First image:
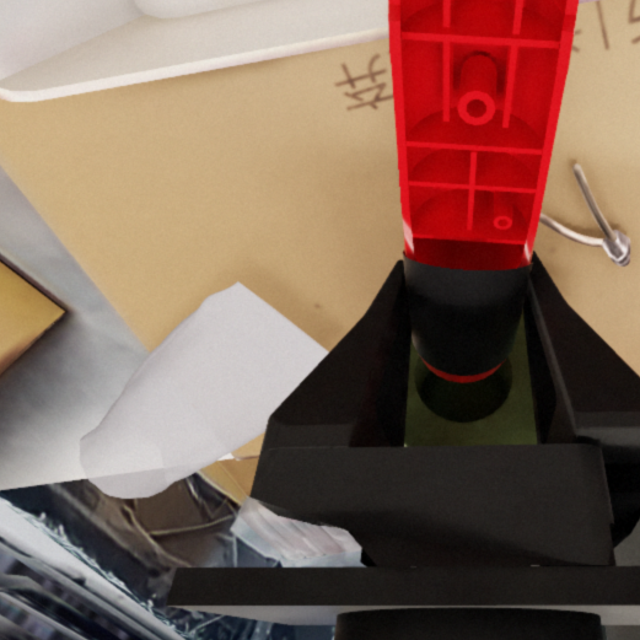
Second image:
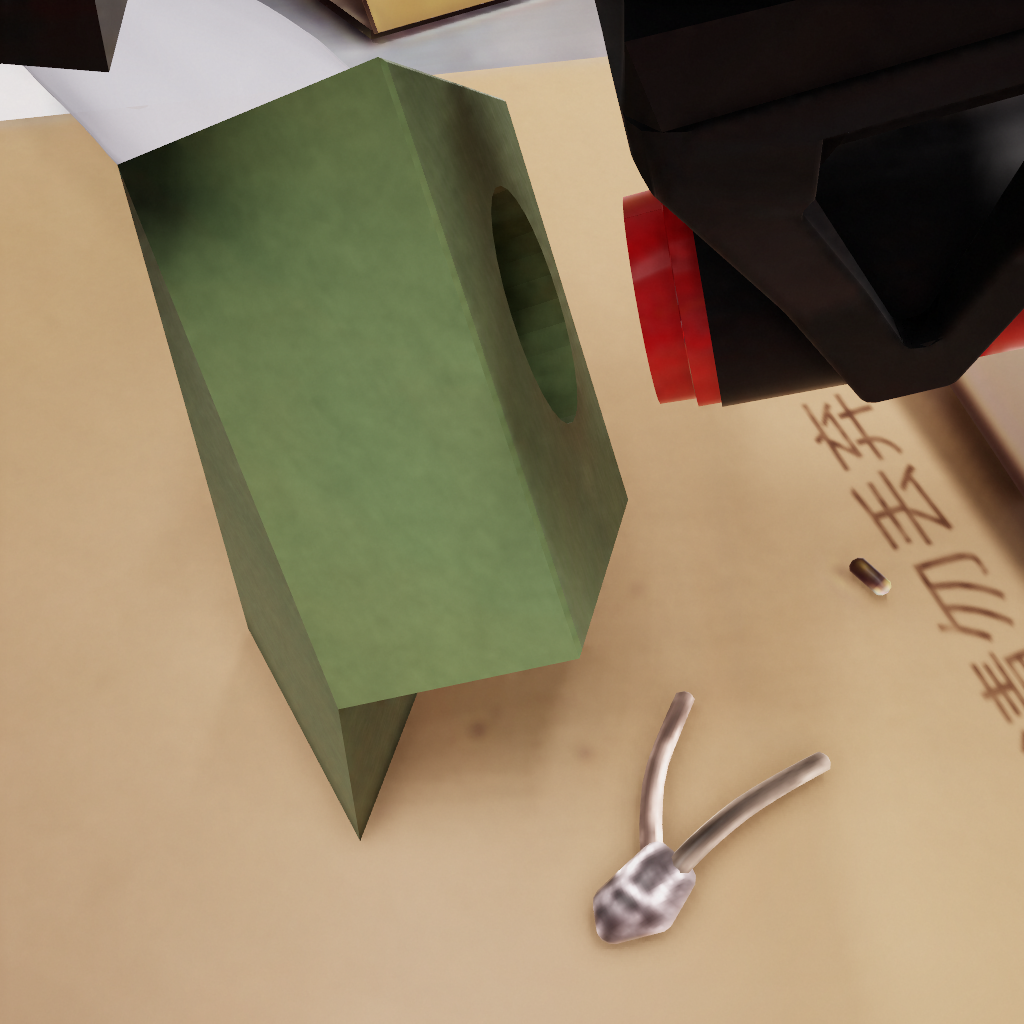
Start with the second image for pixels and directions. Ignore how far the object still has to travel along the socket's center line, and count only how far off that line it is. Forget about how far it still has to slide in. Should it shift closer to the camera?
Yes
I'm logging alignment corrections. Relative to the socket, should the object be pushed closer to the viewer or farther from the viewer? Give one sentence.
It should be pushed closer to the viewer.
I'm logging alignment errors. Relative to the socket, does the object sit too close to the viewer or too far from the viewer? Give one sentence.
It sits too far from the viewer.
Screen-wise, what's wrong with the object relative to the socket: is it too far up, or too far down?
It's too far down on the screen.
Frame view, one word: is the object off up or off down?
down
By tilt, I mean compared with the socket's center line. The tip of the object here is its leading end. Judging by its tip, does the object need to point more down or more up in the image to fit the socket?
down
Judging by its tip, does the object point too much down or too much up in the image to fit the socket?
up
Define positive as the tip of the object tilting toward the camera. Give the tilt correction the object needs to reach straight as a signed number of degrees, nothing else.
-3
